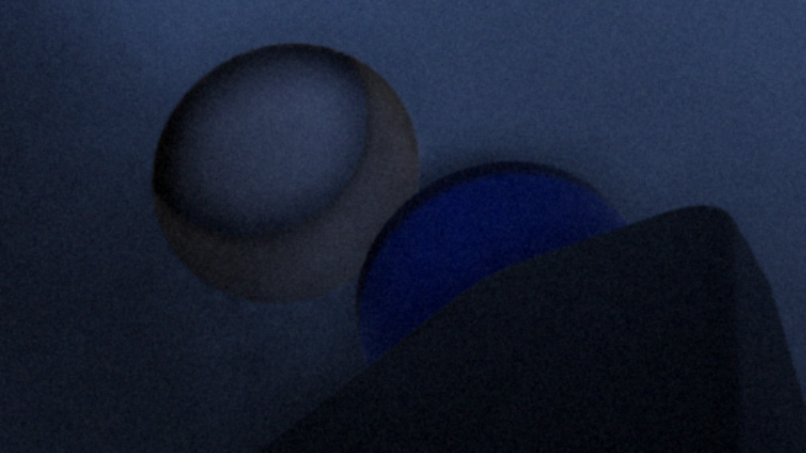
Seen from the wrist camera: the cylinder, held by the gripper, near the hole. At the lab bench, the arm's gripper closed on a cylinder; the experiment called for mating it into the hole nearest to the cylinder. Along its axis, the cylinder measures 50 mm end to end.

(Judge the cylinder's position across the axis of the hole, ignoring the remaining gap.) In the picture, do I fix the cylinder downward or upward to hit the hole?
Fix it upward in the picture.
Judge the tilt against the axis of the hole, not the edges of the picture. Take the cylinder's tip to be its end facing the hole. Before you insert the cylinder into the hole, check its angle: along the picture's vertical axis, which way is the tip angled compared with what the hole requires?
Up
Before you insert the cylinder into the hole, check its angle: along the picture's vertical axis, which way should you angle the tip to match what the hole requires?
Down
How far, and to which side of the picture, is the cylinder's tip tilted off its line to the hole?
7° to the right
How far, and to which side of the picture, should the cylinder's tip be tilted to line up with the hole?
7° to the left
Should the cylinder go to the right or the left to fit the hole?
It should go to the left.
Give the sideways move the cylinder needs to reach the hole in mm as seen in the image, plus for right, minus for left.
-8.9 mm
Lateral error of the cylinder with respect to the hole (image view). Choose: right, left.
Right
